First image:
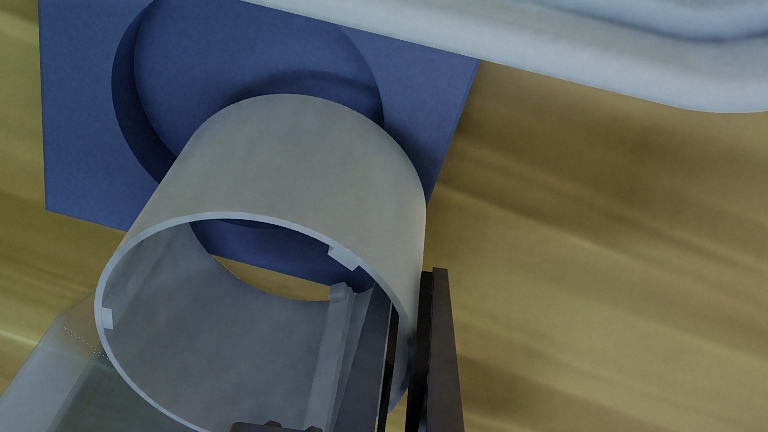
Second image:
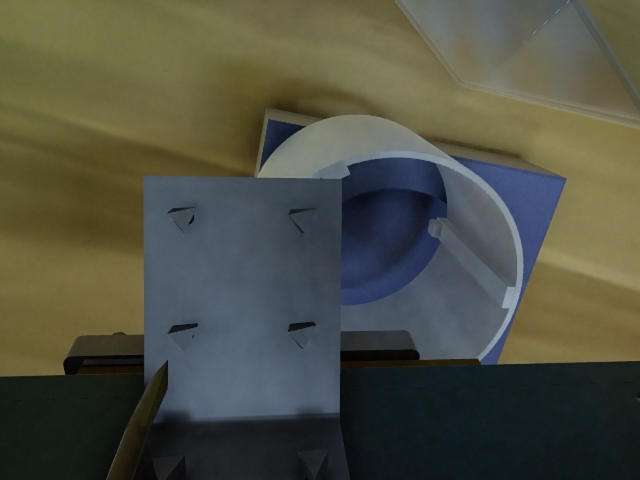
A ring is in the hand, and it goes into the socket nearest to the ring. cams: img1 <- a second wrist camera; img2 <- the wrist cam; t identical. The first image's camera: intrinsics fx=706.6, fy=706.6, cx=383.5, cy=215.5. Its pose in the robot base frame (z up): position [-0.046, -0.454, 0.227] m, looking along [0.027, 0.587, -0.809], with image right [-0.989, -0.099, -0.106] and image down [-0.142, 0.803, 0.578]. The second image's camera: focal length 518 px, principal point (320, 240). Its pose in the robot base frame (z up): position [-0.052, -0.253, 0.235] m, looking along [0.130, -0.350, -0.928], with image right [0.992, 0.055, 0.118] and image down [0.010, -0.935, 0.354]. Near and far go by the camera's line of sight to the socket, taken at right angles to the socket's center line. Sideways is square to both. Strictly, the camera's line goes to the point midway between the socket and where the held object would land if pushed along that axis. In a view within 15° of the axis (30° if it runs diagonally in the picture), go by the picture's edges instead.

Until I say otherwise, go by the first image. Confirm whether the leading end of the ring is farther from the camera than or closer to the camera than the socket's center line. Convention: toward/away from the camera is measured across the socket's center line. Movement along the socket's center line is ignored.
farther
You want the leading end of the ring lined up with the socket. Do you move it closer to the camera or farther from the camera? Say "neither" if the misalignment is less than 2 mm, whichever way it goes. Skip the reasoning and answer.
closer
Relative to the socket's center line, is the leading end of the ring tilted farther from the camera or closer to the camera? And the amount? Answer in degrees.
1° farther
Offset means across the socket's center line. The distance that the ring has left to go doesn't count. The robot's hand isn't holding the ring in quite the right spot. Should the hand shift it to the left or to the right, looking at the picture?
It should shift it to the left.
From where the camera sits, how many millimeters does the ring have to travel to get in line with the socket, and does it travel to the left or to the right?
26.7 mm, to the left
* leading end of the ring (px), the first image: (300, 210)
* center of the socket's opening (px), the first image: (247, 118)
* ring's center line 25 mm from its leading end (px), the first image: (284, 256)
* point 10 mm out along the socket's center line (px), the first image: (238, 134)
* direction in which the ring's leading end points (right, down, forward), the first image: [0.09, -0.56, 0.82]
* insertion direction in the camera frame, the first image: [0.11, -0.58, 0.81]
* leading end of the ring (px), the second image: (351, 219)
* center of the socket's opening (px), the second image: (386, 283)
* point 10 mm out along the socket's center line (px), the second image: (391, 294)
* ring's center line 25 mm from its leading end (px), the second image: (363, 242)
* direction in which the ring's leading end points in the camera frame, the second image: [-0.10, -0.37, 0.92]
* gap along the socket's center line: 2.7 mm
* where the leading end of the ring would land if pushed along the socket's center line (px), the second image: (350, 217)
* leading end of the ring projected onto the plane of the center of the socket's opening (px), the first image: (301, 205)
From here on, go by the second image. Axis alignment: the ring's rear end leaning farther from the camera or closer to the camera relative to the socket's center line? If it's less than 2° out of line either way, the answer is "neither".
neither
